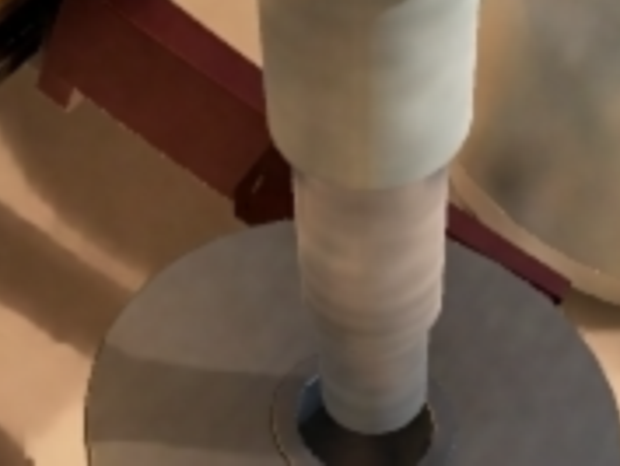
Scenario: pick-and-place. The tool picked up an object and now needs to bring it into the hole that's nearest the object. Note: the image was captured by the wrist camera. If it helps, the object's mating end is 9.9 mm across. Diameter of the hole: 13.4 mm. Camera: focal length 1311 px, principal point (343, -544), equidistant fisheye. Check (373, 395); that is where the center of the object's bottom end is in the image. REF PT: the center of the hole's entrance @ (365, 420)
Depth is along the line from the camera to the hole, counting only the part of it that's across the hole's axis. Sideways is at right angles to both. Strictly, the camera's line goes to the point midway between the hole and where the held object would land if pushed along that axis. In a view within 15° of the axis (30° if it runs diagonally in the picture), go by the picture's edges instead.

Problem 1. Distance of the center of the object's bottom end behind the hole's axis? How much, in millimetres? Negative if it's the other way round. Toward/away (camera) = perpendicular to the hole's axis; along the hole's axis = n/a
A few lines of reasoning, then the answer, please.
Lower end at (373, 395), hole at (365, 420)
Gap along the axis ≈ 5.7 mm
Pushed straight in, it lands at (362, 420)
Its miss has a component of 1.1 px toward the viewer
Scale that way ≈ 8.12 px/mm
Offset = 1.1 / 8.12 = 0.1 mm
So: -0.1
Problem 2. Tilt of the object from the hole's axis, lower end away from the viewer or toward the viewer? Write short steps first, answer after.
Lower end at (373, 395)
50 mm back along its center line: (368, 67)
If it were straight, that would be at (513, 71)
The difference has a component of 37.2 px toward the viewer
At about 9.64 px/mm, that's 37.2 / 9.64 = 3.9 mm
Its top leans asin(3.9 / 50) = 4° that way, so its lower end points away from the viewer
So: away
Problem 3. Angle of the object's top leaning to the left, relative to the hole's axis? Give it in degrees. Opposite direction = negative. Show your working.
Lower end at (373, 395)
50 mm back along its center line: (368, 67)
If it were straight, that would be at (513, 71)
The difference has a component of 134.1 px to the left
At about 13.85 px/mm, that's 134.1 / 13.85 = 9.7 mm
Its top leans asin(9.7 / 50) = 11° that way, so its lower end points to the right
So: 11
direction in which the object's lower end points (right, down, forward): [0.02, 0.94, 0.35]
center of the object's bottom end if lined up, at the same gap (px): (377, 395)
